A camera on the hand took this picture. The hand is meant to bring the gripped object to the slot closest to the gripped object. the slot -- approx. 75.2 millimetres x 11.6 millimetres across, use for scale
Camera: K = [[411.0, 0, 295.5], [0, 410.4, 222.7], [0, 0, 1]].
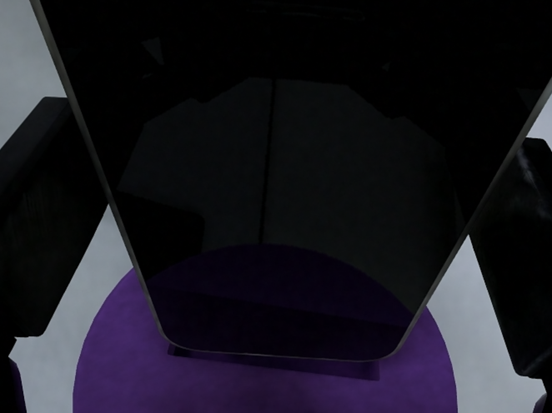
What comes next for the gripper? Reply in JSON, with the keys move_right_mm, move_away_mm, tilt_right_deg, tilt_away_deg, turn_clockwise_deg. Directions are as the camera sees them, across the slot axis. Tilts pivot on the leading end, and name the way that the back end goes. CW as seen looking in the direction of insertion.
{"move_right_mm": -0.5, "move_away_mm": 3.1, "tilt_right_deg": 4, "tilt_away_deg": 0, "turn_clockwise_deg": 2}
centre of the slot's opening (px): (276, 352)
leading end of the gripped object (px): (280, 344)
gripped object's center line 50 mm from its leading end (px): (288, 251)
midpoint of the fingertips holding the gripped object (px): (298, 129)
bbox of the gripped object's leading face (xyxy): [185, 325, 372, 363]
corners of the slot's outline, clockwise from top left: (175, 324), (378, 350), (380, 381), (166, 354)
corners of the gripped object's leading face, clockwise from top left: (191, 325), (369, 337), (372, 363), (185, 351)
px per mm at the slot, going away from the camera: 2.7
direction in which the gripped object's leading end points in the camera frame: [-0.07, 0.66, 0.75]
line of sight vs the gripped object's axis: 25 degrees
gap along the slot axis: 13 mm
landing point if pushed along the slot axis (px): (275, 360)
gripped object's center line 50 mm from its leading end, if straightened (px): (303, 253)
